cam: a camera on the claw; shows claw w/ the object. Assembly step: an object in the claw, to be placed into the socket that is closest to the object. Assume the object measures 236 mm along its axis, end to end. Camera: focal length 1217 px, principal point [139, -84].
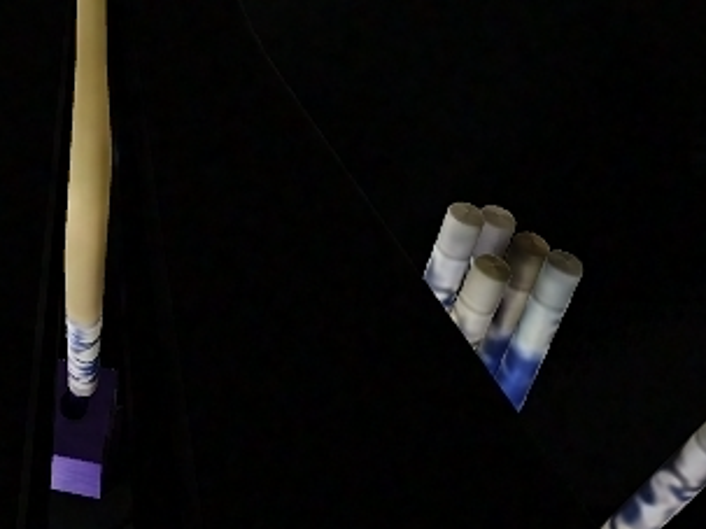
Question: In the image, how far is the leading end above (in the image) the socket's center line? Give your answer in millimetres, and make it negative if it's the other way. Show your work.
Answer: Leading end at [83, 381], socket at [73, 404]
Gap along the axis ≈ 39.9 mm
Pushed straight in, it lands at [83, 423]
Its miss has a component of 18.4 px down in the image
Scale that way ≈ 3.75 px/mm
Offset = 18.4 / 3.75 = 4.9 mm
Answer: -4.9
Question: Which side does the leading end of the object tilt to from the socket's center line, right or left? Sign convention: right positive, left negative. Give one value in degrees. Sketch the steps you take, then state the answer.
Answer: Leading end at [83, 381]
50 mm back along its center line: [84, 335]
If it were straight, that would be at [82, 315]
The difference has a component of 2.1 px right
At about 4.6 px/mm, that's 2.1 / 4.6 = 0.5 mm
Its back end leans asin(0.5 / 50) = 1° that way, so its leading end points left
Answer: -1
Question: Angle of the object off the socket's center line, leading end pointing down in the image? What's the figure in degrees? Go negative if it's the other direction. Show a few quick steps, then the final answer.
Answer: Leading end at [83, 381]
50 mm back along its center line: [84, 335]
If it were straight, that would be at [82, 315]
The difference has a component of 19.8 px down in the image
At about 4.61 px/mm, that's 19.8 / 4.61 = 4.3 mm
Its back end leans asin(4.3 / 50) = 5° that way, so its leading end points up in the image
Answer: -5
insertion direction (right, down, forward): [-0.03, 0.60, 0.80]
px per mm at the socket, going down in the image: 3.7
